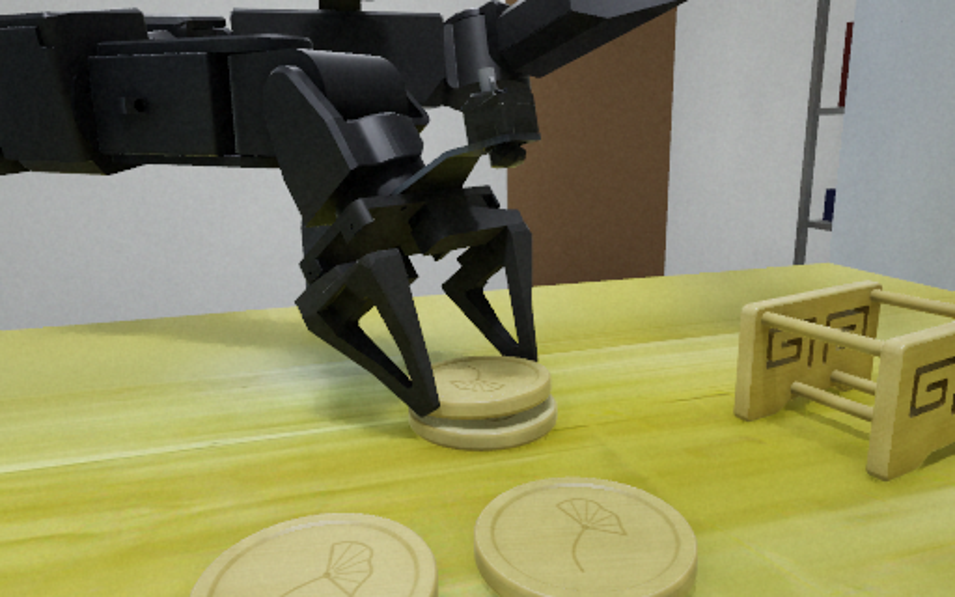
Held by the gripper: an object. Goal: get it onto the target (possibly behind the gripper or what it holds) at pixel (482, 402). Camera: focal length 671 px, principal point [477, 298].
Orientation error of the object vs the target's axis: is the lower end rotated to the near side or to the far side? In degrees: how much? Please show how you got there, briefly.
If it were straight, the object would be seen about 68° from end-on
It's seen about 70° from end-on
Its back end leans 70 - 68 = 2° to the far side, so its lower end points to the near side
=> near side, 2°

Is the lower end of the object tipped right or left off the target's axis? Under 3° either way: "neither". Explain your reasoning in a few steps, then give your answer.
Lower end at [478, 393]
10 mm back along its center line: [477, 374]
If it were straight, that would be at [477, 375]
The difference has a component of 0.8 px left
At about 1.91 px/mm, that's 0.8 / 1.91 = 0.4 mm
Its back end leans asin(0.4 / 10) = 2° that way, so its lower end points right
=> neither
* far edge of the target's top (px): [481, 376]
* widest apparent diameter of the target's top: 148 px
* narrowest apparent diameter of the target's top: 58 px
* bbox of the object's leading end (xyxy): [405, 370, 551, 420]
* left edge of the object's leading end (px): [405, 397]
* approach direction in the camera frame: [0.02, 0.97, 0.24]
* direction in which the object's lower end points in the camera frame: [0.06, 0.98, 0.20]
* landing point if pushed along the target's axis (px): [478, 398]
